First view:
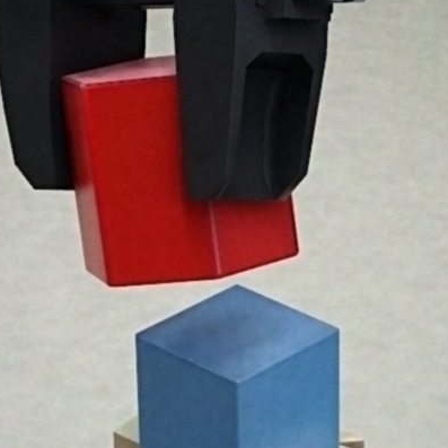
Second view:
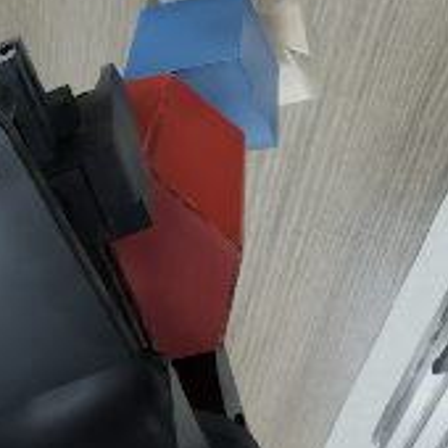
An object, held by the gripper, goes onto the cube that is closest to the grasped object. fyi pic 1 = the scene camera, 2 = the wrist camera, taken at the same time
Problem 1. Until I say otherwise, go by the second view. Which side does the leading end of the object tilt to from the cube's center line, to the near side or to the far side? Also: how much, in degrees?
far side, 18°

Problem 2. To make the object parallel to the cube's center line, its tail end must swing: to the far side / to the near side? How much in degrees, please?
far side, 18°
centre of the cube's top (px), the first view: (237, 330)
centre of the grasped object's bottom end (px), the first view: (191, 264)
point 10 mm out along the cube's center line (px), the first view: (236, 287)
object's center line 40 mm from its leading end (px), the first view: (165, 68)
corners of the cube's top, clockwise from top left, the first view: (132, 333), (236, 282), (342, 327), (237, 382)
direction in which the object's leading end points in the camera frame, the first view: [0.13, 0.98, 0.16]
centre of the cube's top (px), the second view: (199, 114)
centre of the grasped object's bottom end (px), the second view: (152, 158)
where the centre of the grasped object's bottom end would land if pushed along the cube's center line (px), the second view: (163, 106)
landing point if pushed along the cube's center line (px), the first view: (193, 336)

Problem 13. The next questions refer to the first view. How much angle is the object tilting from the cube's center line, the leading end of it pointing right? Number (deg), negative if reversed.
6

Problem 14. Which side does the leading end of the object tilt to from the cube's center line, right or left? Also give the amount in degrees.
right, 6°
